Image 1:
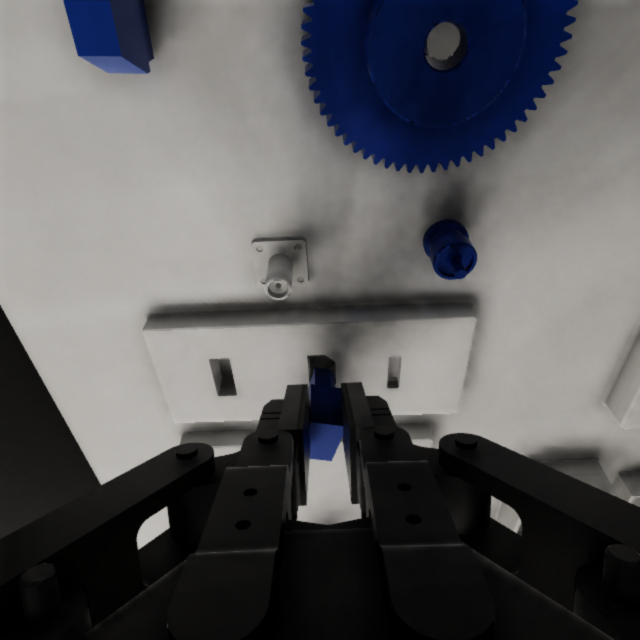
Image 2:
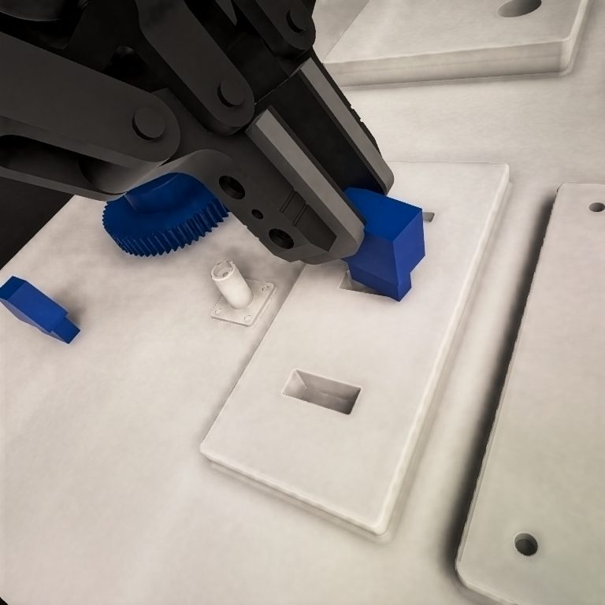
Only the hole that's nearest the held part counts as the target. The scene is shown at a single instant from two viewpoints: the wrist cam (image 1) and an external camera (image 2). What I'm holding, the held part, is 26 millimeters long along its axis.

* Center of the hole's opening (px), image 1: (321, 373)
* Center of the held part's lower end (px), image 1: (320, 383)
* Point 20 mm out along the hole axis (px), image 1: (322, 414)
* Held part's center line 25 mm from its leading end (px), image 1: (321, 439)
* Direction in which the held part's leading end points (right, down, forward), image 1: [-0.02, -0.67, 0.74]
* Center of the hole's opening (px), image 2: (373, 279)
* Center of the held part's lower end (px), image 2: (382, 280)
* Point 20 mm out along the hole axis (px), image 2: (357, 229)
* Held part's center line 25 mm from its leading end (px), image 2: (371, 214)
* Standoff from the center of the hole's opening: 1.2 mm
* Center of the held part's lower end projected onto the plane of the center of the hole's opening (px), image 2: (383, 283)
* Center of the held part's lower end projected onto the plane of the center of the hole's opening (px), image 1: (320, 380)
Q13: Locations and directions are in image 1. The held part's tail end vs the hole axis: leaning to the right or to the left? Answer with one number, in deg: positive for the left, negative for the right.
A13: -0.3
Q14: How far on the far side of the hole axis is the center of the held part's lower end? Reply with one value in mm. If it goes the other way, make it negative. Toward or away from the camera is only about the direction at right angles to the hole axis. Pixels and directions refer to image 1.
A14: 3.6
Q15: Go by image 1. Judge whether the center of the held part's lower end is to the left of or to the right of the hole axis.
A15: Left
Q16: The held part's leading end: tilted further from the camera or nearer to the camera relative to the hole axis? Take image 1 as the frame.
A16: Nearer
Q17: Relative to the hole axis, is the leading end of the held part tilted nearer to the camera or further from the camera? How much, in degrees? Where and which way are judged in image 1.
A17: Nearer, 4.5°
